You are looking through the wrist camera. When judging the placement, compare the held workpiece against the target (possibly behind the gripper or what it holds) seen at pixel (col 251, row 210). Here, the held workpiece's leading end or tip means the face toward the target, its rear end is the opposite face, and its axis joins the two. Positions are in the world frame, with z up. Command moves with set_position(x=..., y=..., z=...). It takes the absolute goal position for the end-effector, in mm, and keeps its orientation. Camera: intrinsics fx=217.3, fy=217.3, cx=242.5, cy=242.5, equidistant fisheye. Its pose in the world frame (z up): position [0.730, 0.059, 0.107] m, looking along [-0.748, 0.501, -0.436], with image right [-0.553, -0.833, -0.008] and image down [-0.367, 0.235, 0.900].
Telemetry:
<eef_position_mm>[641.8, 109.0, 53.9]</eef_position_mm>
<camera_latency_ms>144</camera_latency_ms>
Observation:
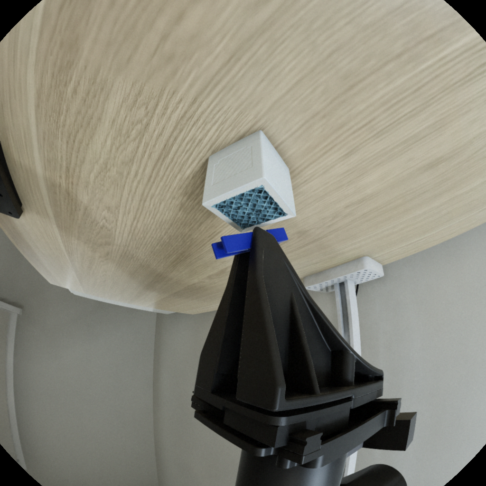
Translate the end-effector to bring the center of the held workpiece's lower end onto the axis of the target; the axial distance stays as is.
set_position(x=642.1, y=109.1, z=53.9)
